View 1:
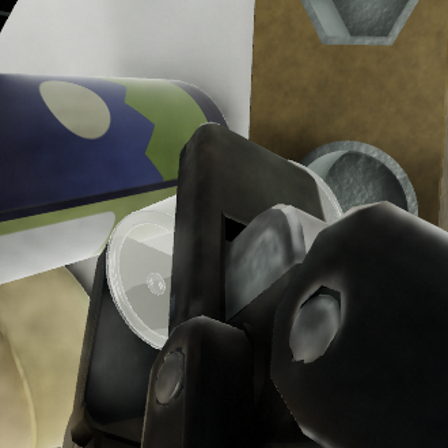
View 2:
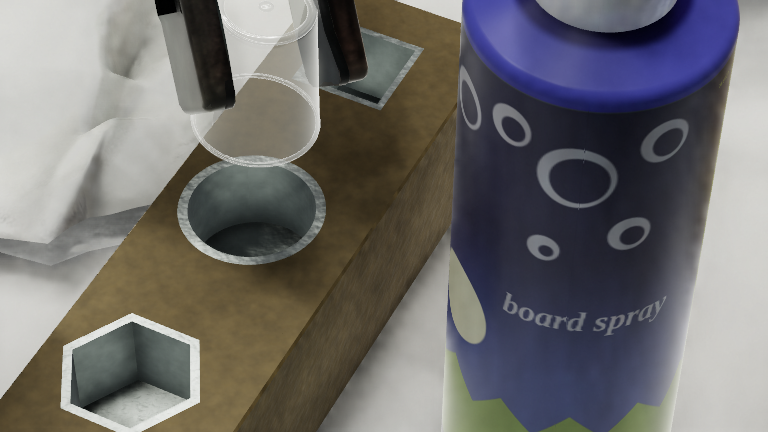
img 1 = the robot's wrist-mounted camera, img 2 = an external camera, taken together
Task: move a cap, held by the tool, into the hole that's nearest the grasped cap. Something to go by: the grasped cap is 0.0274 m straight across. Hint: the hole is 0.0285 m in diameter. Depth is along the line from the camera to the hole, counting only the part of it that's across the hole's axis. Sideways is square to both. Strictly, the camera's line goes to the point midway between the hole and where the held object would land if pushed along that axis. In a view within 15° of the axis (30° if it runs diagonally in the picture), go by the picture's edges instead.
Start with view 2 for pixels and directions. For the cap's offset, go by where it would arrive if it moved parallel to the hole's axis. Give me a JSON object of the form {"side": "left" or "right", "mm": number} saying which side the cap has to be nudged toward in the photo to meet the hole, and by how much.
{"side": "left", "mm": 1.7}

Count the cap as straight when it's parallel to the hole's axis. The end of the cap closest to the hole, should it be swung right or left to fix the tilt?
It should be swung right.

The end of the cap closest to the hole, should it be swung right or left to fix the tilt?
It should be swung right.

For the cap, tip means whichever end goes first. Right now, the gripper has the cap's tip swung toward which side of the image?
Left

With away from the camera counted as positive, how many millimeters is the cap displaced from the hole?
-2.4 mm
